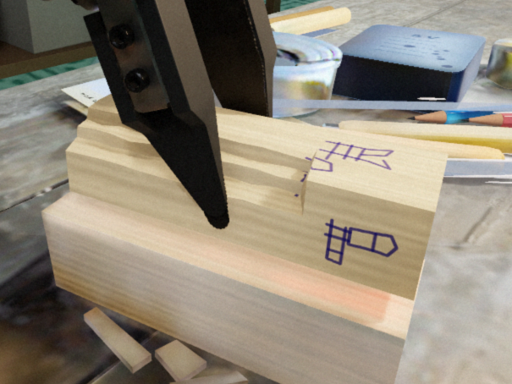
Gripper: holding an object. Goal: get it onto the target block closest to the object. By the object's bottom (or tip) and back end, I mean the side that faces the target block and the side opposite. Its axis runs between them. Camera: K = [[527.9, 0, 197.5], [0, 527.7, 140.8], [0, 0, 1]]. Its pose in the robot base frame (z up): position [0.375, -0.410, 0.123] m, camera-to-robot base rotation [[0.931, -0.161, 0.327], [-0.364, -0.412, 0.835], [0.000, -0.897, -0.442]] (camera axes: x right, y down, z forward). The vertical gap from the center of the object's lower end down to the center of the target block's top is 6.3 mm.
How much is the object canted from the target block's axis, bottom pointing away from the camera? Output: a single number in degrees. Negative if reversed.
0
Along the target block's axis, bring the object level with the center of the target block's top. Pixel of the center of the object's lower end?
(238, 228)
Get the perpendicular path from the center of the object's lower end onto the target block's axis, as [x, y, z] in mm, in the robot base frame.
[-6.0, -0.2, 0.0]
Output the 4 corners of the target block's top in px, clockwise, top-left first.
(39, 211), (103, 166), (426, 258), (407, 340)
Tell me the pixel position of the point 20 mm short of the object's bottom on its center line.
(242, 148)
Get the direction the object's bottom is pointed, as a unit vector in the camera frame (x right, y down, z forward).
[-0.01, 0.90, 0.44]
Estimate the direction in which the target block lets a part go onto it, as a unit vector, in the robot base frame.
[0.00, 0.00, -1.00]
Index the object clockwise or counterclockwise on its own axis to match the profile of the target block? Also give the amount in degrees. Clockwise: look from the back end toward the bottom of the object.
0°
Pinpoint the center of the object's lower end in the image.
(239, 210)
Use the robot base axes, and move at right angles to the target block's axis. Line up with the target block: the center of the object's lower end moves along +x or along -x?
-x
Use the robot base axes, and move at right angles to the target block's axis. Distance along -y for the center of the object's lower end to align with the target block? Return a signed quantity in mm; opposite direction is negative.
0.2
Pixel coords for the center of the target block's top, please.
(219, 233)
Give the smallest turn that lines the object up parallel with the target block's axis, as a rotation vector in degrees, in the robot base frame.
[0, -1, 0]
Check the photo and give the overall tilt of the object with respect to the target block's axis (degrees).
1°
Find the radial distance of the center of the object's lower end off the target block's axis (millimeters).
6.0 mm
